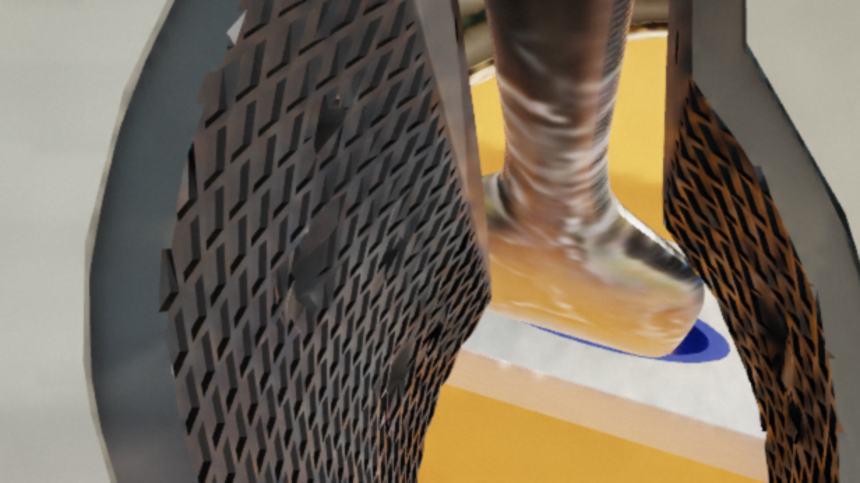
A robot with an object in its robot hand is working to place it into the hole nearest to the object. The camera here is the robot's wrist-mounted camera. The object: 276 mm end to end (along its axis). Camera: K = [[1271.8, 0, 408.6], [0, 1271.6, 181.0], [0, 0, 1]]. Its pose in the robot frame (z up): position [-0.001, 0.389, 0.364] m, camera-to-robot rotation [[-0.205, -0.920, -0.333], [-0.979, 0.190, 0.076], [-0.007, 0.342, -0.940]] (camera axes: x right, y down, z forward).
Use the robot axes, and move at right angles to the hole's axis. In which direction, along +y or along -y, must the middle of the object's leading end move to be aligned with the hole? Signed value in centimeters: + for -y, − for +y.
0.83
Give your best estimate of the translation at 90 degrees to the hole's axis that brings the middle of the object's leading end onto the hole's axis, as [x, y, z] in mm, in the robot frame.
[6.9, -8.3, -5.8]
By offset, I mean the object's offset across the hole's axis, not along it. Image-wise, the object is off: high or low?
Low
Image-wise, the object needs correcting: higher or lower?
Higher
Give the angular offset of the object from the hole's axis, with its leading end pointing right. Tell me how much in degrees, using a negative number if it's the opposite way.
-1
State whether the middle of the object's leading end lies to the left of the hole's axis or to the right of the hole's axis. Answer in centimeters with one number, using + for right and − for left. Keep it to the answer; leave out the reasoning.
-0.68
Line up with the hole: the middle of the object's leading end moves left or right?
Right
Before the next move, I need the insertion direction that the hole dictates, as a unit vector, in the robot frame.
[-0.64, 0.01, -0.77]
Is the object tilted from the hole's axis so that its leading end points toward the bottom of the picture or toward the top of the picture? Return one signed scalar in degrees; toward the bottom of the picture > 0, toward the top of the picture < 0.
0
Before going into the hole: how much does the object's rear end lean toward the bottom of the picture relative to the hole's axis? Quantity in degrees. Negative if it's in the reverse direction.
0
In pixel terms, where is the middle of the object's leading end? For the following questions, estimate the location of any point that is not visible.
[555, 330]
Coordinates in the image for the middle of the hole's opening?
[592, 311]
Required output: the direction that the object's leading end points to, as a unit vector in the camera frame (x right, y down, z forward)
[0.11, 0.32, 0.94]
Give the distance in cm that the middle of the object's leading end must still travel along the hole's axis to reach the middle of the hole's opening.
Can't tell exactly when looking along the axis: probably 1.40 to 3.90 cm. A look from the side would help.
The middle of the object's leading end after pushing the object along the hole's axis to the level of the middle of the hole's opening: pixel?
[558, 365]
